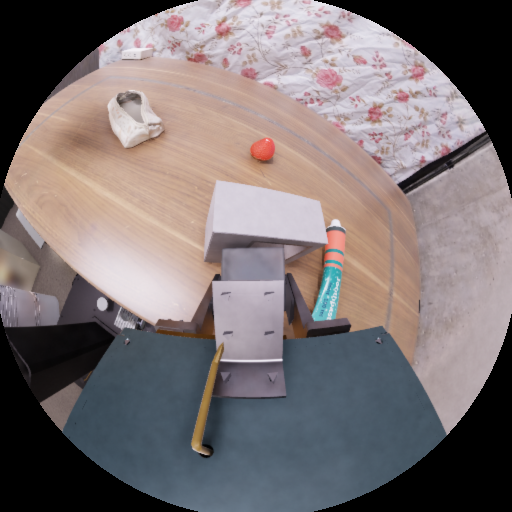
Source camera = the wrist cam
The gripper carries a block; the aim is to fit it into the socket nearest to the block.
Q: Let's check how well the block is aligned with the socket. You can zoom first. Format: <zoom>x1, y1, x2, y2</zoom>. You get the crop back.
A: <zoom>190, 200, 360, 370</zoom>
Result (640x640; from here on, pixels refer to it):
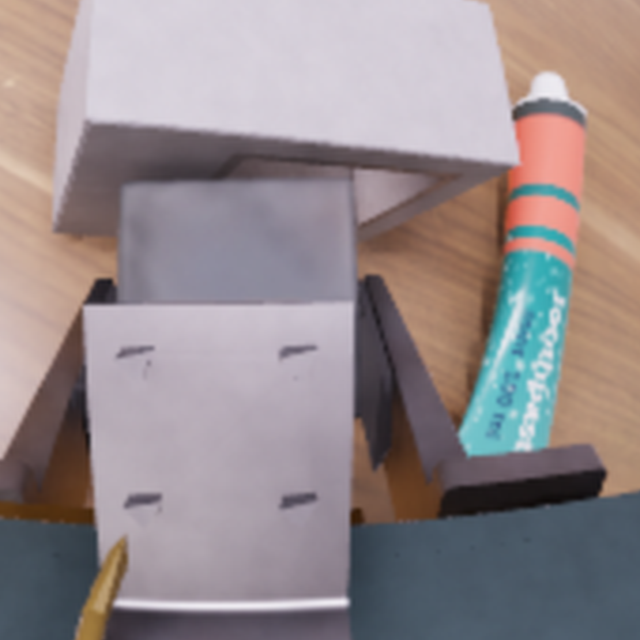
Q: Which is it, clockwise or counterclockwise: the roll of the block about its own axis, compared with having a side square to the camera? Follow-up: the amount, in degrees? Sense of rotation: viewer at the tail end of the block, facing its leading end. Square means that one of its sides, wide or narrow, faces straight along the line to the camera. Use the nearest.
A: Counterclockwise, 1°
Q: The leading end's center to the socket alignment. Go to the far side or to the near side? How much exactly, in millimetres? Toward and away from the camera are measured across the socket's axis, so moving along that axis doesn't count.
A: Hard to tell from this view: somewhere between 0.0 mm and 15.0 mm to the far side. A closer look or another angle would help.
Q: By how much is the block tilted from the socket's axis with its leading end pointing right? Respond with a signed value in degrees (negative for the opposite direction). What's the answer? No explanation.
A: 2
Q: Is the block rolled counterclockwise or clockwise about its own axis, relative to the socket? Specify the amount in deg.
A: Counterclockwise, 20°
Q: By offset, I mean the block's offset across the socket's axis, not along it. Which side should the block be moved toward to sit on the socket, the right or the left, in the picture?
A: right
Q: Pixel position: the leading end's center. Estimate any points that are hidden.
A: (237, 204)
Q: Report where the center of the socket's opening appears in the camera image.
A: (311, 197)
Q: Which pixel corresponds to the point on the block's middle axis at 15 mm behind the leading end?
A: (238, 260)
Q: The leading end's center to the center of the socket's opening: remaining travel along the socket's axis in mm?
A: 2.7 mm
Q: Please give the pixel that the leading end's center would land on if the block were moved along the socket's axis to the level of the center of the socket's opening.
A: (237, 194)
